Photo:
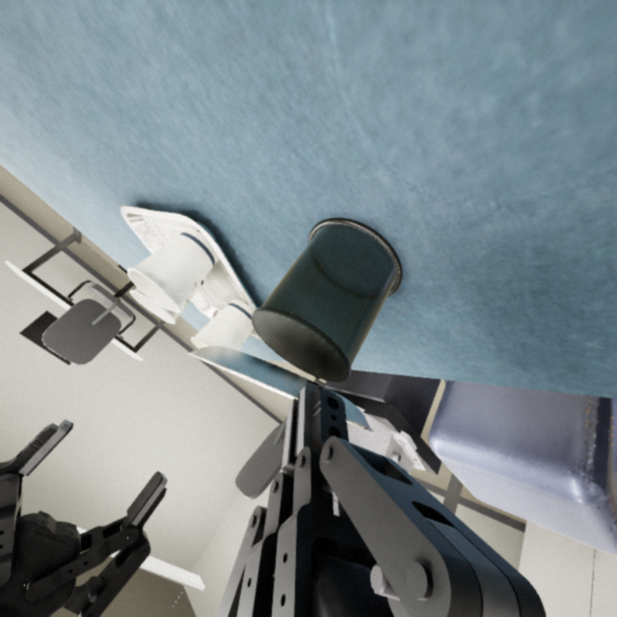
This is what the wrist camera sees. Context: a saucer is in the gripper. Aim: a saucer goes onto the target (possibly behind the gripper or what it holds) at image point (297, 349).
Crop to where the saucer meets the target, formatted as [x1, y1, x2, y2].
[160, 260, 390, 490]
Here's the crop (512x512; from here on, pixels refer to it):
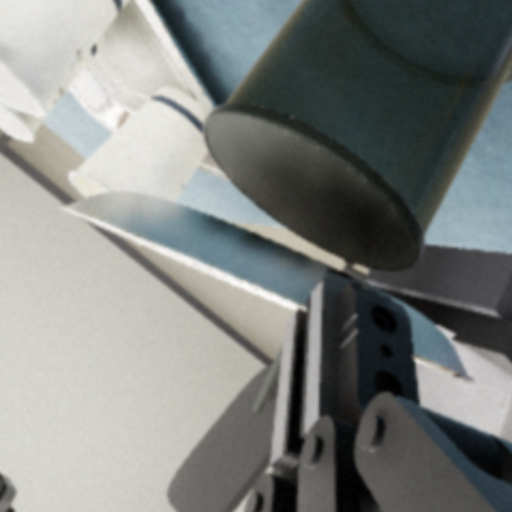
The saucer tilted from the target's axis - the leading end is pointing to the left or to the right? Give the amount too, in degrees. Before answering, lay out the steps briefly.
Leading end at (280, 256)
10 mm back along its center line: (268, 285)
If it were straight, that would be at (264, 282)
The difference has a component of 5.4 px to the right
At about 3.07 px/mm, that's 5.4 / 3.07 = 1.8 mm
Its back end leans asin(1.8 / 10) = 10° that way, so its leading end points to the left
=> Left, 10 deg
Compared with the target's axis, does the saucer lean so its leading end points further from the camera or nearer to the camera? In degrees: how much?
Nearer, 10 deg
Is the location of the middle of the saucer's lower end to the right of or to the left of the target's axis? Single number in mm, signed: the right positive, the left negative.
3.7
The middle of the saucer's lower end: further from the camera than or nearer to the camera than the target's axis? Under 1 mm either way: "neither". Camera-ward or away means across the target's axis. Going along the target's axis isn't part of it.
Further
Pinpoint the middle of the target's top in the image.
(305, 198)
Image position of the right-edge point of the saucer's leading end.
(429, 321)
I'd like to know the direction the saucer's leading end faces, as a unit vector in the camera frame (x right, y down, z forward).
[0.38, -0.88, 0.29]
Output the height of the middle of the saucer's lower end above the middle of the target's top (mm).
18.8 mm
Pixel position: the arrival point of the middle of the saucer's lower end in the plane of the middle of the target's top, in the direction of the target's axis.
(310, 211)
